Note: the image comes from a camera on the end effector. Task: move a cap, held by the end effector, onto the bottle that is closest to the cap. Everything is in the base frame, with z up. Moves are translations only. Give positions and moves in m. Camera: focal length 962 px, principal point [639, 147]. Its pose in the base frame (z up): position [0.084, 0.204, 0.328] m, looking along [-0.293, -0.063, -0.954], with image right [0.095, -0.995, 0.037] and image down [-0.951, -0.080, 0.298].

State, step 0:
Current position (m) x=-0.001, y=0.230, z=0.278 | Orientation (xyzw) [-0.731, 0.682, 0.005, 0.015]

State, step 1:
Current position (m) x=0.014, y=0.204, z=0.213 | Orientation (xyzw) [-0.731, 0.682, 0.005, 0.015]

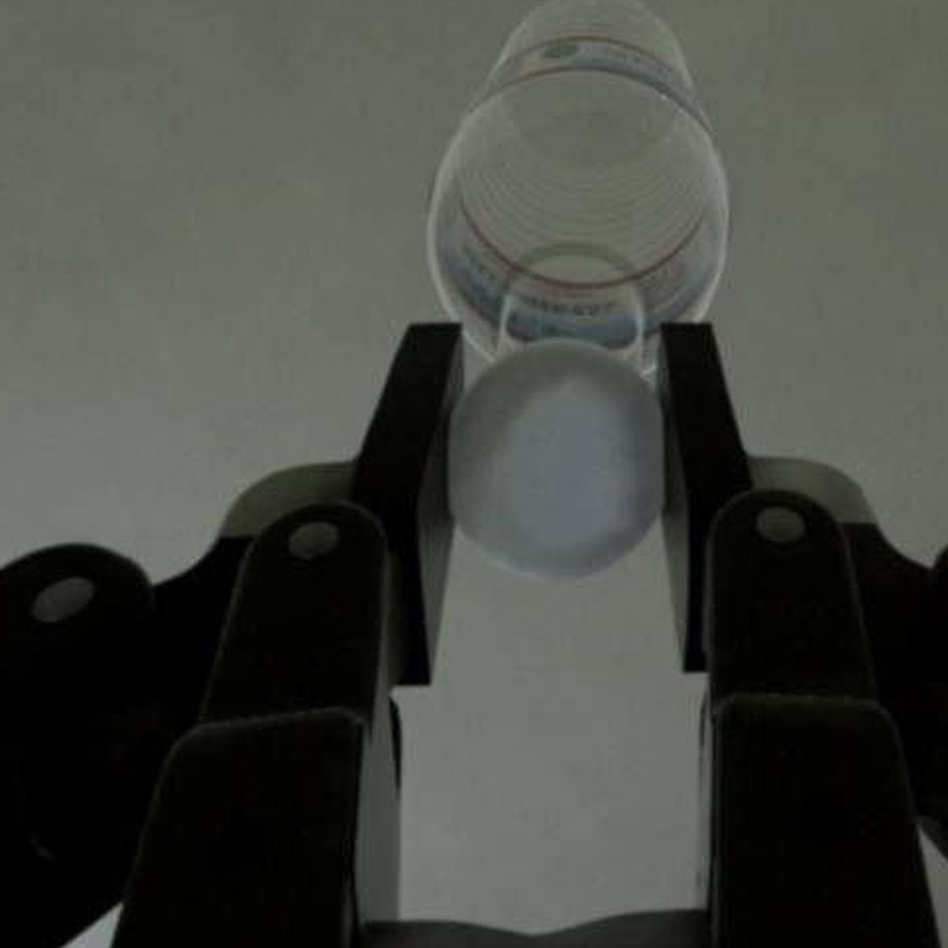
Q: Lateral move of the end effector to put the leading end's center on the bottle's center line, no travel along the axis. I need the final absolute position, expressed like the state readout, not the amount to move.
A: x=0.014, y=0.203, z=0.213
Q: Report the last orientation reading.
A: [-0.731, 0.682, 0.005, 0.015]
